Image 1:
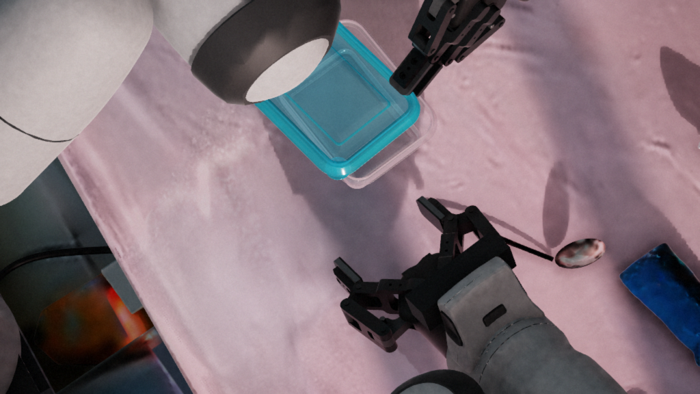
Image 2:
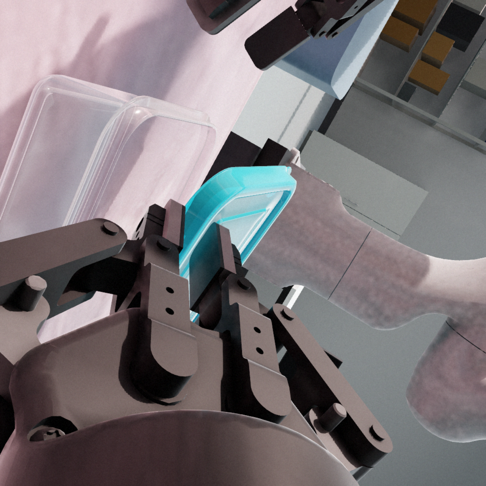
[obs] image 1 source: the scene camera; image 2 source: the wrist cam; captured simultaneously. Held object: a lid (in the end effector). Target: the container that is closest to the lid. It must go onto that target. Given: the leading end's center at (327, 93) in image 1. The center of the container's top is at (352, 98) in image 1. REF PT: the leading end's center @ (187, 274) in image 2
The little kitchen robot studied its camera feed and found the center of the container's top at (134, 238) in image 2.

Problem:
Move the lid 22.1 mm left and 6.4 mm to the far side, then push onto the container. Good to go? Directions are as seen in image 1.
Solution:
Not yet. That move goes the wrong way. Tilt the lid's tail end 9° to the near side, pivoting on its leading end. Roll it 4° clockwise, as seen from its tail end. Move the lid 22.1 mm right and 6.4 mm to the far side. Then push it straight on.
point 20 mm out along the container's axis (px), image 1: (353, 91)
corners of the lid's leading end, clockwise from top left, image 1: (225, 76), (319, 4), (430, 110), (336, 186)
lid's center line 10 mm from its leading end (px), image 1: (327, 87)
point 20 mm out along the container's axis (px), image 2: (166, 258)
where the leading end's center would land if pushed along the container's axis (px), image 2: (146, 247)
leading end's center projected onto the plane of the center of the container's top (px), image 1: (327, 104)
